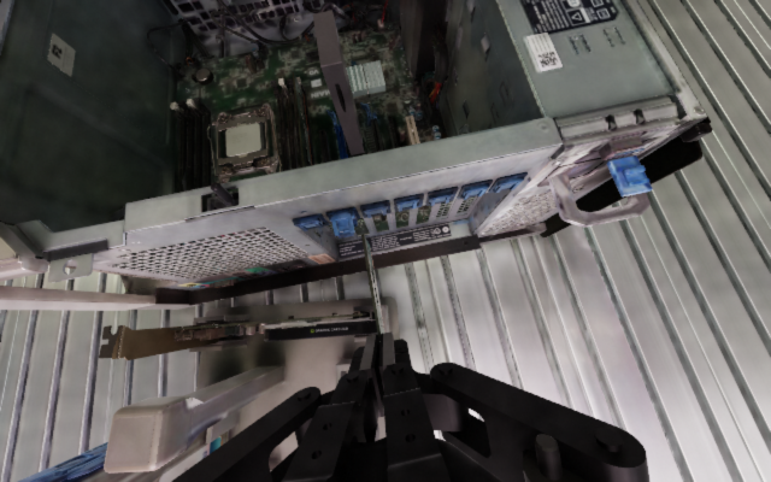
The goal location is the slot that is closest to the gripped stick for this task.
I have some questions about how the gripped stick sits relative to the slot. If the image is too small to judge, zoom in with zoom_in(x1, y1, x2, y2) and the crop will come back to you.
zoom_in(110, 0, 570, 460)
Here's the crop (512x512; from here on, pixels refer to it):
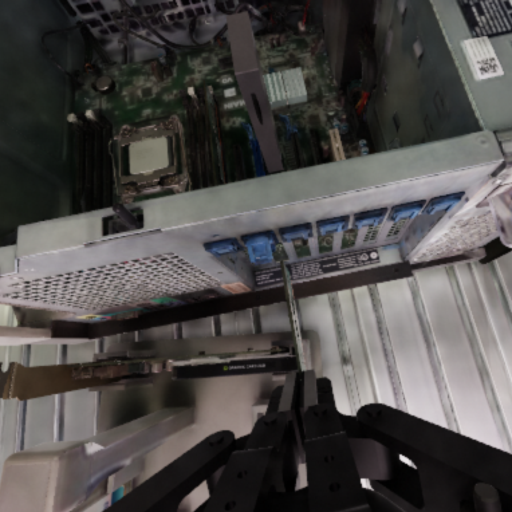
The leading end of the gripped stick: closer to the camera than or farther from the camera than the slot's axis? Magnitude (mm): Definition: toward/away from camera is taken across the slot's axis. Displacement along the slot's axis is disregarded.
19.3 mm closer
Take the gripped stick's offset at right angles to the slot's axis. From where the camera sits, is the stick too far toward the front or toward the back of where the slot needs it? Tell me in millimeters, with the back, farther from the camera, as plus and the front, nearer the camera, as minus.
-19.3 mm
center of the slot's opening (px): [257, 110]
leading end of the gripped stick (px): [285, 267]
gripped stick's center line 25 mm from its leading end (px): [292, 310]
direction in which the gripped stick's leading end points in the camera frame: [-0.18, -0.95, 0.24]
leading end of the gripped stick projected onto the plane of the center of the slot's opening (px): [254, 88]
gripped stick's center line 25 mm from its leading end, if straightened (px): [292, 309]
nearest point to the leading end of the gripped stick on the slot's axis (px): [286, 276]
